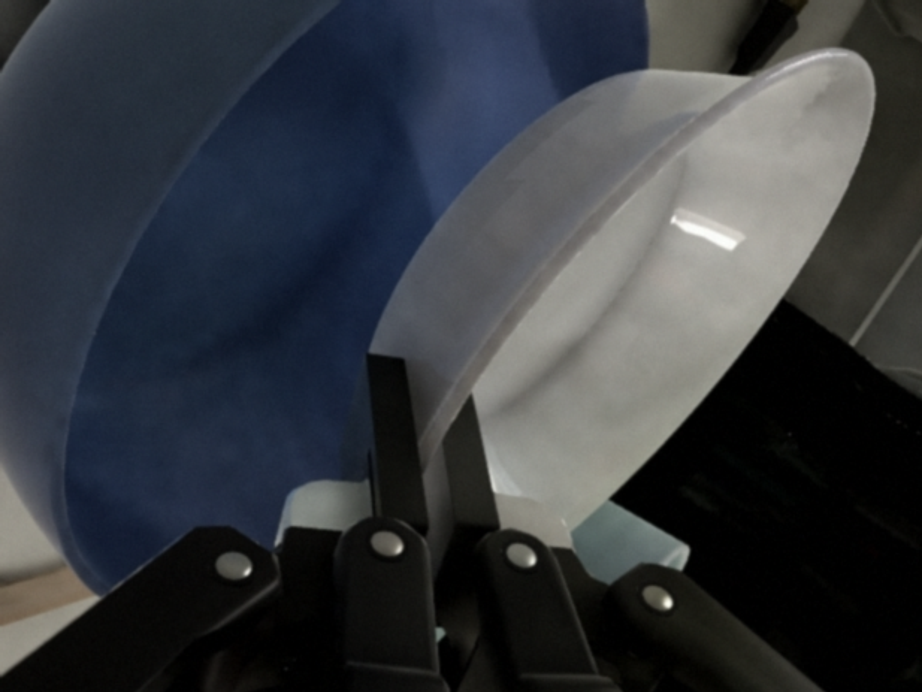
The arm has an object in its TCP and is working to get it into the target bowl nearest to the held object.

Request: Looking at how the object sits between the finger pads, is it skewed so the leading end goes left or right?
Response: left
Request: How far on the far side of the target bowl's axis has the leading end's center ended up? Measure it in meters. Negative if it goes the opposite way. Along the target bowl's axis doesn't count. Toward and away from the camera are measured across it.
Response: +0.003
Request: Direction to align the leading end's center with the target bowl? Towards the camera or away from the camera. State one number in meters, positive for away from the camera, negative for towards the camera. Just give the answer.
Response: -0.003
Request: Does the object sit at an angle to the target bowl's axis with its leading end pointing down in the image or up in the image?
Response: up
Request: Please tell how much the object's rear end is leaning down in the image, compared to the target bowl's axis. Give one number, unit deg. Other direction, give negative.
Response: +5
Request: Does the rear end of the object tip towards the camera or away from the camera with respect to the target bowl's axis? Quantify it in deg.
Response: 1 degree towards
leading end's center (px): (530, 268)
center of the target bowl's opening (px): (406, 304)
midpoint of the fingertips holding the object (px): (401, 409)
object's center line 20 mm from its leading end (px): (599, 326)
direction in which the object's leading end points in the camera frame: [-0.69, -0.62, 0.38]
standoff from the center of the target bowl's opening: 0.018 m
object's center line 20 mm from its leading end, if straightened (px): (605, 319)
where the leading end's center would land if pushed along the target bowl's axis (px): (467, 226)
